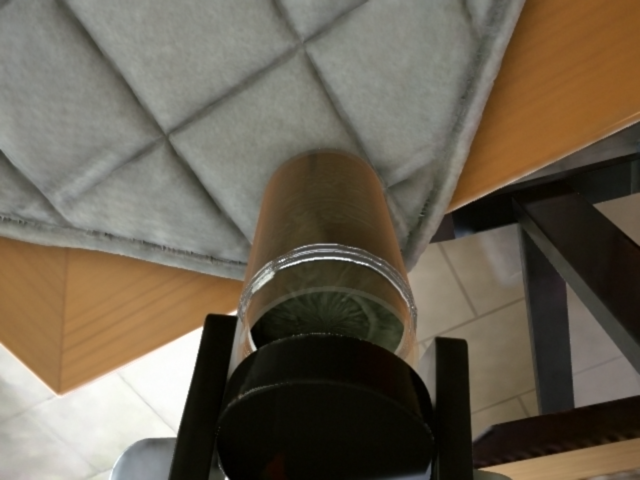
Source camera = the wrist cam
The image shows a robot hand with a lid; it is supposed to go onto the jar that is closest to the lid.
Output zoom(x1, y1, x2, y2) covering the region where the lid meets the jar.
zoom(100, 140, 440, 480)
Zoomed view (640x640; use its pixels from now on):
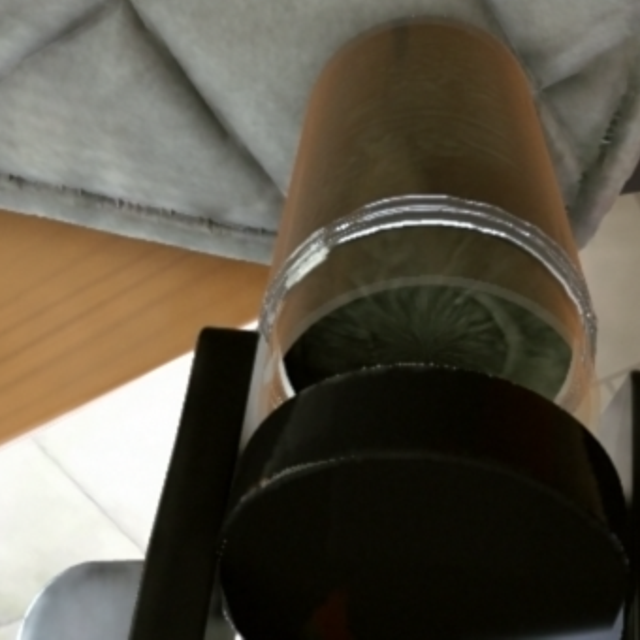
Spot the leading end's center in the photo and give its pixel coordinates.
(428, 509)
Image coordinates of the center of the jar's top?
(429, 419)
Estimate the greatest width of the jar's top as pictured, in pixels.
345
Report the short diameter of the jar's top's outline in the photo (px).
266
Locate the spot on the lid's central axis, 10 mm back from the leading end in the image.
(421, 583)
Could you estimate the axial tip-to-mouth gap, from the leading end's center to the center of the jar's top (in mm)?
5
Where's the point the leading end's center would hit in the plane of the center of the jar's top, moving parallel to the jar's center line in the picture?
(427, 476)
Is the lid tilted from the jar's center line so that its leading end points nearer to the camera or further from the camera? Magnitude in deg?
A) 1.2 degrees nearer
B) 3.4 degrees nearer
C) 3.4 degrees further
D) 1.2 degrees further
B
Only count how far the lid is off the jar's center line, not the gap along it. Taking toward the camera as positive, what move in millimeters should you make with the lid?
9 mm
